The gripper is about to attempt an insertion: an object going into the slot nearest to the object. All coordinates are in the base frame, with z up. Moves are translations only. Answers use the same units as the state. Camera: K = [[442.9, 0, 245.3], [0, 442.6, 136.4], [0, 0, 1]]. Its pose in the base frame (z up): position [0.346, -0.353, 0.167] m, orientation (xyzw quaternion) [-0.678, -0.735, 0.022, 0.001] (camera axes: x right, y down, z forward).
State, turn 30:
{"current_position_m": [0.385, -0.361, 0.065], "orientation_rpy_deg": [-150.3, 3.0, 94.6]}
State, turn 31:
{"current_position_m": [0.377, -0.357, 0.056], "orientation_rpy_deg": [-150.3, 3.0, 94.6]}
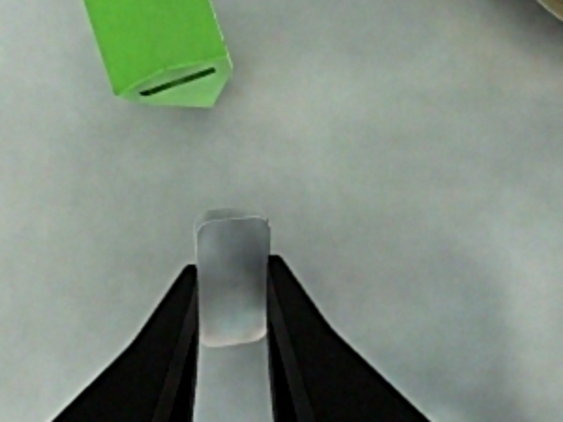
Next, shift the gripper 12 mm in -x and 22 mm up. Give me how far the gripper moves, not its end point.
[-0.012, 0.000, 0.022]
